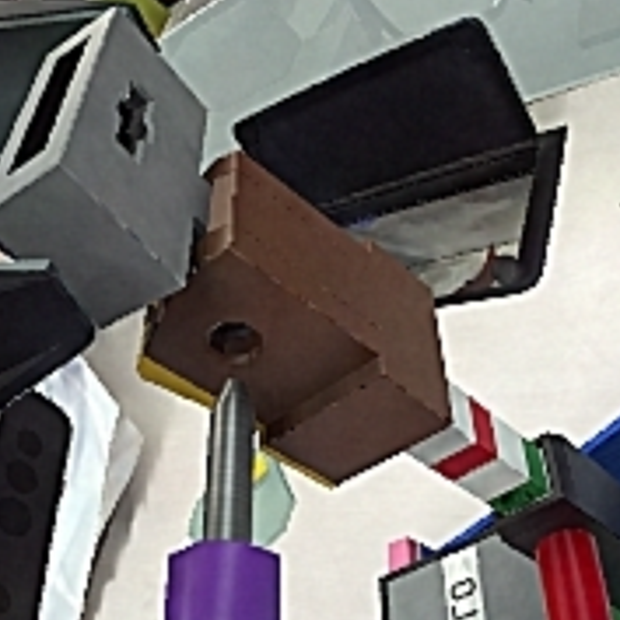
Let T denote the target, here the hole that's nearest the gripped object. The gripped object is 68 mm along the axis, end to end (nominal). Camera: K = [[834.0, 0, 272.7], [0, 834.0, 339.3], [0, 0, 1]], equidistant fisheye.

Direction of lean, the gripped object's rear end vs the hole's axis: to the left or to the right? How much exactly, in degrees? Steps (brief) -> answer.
Leading end at [234, 384]
30 mm back along its center line: [226, 562]
If it were straight, that would be at [226, 557]
The difference has a component of 0.6 px to the right
At about 7.4 px/mm, that's 0.6 / 7.4 = 0.1 mm
Its rear end leans asin(0.1 / 30) = 0° that way
Final answer: 0 degrees
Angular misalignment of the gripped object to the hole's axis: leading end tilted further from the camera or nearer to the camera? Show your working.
If it were straight, the gripped object would be seen about 51° from end-on
It's seen about 54° from end-on
Its rear end leans 54 - 51 = 3° further from the camera, so its leading end points nearer to the camera
Final answer: nearer
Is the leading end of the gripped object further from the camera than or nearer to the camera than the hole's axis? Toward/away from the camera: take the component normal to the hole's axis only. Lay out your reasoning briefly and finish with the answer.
Leading end at [234, 384], hole at [233, 342]
Gap along the axis ≈ 2.8 mm
Pushed straight in, it lands at [234, 371]
Its miss has a component of 28.3 px further from the camera
Scale that way ≈ 4.25 px/mm
Offset = 28.3 / 4.25 = 6.7 mm
Final answer: further
